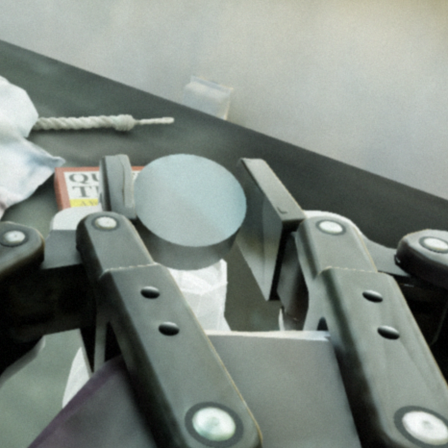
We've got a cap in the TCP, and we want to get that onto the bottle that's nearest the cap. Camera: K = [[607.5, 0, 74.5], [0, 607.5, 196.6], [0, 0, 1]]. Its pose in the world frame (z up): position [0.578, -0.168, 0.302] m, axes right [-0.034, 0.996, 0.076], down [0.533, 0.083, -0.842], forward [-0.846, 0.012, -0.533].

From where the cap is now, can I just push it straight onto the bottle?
Not yet. Swing the cap's top 3 degrees left and 21 degrees farther from the camera, pivoting on its bottom. Move the cap 3.5 mm right and 2.4 mm closer to the camera. Then slide it straight on.
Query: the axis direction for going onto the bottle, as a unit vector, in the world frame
[0.00, 0.00, -1.00]
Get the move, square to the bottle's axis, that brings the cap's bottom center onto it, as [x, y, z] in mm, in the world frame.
[3.1, 2.8, 0.0]
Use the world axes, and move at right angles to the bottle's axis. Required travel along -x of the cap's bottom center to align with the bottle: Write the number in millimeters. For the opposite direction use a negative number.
-3.1
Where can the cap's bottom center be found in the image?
(181, 223)
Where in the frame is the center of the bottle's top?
(185, 265)
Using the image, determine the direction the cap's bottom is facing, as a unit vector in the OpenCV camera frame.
[-0.01, 0.59, 0.81]
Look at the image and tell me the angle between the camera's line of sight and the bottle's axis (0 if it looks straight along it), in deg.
53
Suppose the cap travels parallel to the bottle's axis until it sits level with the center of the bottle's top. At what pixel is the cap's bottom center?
(174, 257)
